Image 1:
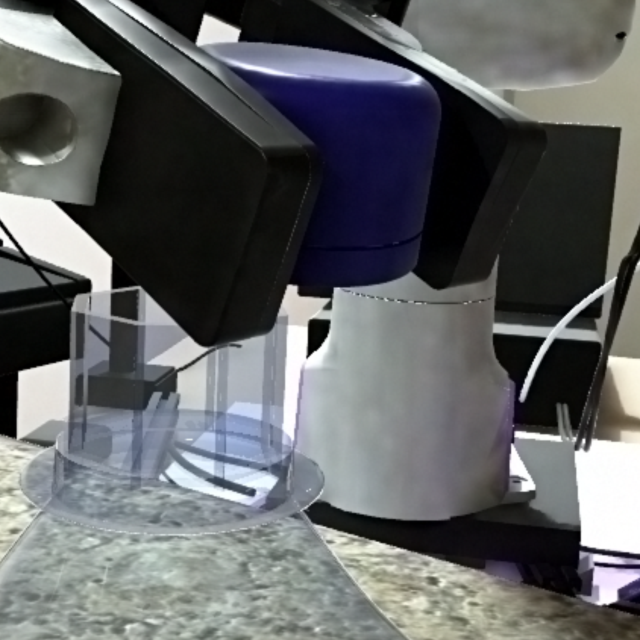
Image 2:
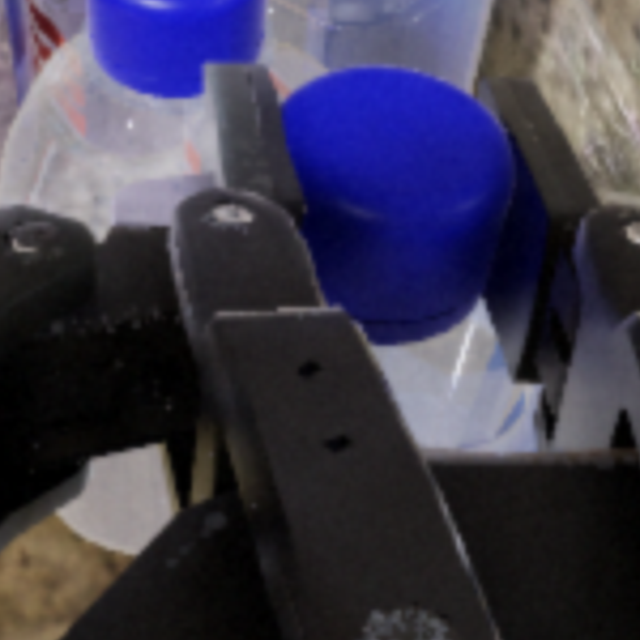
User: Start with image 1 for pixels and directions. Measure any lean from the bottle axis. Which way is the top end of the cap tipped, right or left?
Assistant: It's tipped right.
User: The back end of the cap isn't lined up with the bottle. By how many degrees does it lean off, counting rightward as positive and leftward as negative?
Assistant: +4°
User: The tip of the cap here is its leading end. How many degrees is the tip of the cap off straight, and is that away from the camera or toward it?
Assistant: 9°, away from the camera
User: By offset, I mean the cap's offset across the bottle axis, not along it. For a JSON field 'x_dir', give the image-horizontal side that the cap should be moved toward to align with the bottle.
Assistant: left
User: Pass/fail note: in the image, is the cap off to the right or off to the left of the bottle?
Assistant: Off to the right
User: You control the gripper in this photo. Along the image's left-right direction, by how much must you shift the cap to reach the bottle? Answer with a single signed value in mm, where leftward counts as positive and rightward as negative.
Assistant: +11 mm
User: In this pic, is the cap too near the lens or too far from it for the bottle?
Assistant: Too far
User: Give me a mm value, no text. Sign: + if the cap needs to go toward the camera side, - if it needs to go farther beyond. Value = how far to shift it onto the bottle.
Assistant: 5
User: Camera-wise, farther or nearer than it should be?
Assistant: Farther
